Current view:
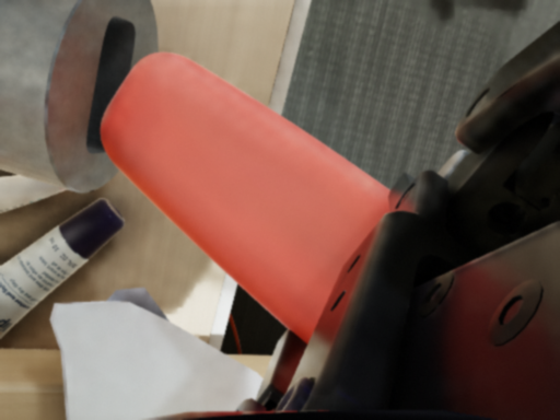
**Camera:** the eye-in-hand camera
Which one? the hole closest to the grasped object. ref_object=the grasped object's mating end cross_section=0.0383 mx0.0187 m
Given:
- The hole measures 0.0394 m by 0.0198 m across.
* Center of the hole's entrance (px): (111, 87)
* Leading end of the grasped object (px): (126, 90)
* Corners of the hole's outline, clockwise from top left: (108, 13), (138, 24), (114, 151), (82, 155)
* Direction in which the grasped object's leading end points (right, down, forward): [-0.76, -0.60, 0.23]
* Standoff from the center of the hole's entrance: 0.61 cm
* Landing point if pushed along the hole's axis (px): (107, 85)
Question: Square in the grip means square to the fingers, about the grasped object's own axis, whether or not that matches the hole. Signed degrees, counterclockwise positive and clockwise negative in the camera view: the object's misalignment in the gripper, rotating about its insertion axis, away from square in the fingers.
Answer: -5°
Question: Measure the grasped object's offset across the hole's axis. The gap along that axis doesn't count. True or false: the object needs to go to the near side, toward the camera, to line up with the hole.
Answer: False
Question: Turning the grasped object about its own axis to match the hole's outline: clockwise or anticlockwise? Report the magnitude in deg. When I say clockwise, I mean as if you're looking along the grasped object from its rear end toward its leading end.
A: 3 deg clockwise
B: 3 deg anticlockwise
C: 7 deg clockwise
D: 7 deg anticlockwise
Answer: D
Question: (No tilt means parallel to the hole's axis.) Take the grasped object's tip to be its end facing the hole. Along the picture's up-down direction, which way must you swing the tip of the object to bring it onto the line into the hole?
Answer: Downward
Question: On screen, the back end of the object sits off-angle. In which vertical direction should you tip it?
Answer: Up
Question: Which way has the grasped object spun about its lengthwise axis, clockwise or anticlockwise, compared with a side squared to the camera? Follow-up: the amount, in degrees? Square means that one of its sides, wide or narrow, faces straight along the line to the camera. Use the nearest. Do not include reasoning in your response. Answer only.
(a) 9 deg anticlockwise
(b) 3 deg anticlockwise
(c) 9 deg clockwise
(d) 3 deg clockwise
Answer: a
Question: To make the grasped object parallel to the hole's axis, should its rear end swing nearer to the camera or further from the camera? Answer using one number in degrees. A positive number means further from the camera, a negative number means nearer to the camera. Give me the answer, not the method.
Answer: 9
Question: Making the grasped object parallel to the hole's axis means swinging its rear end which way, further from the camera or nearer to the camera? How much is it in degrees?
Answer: 9 deg further
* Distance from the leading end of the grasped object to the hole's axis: 0.30 cm
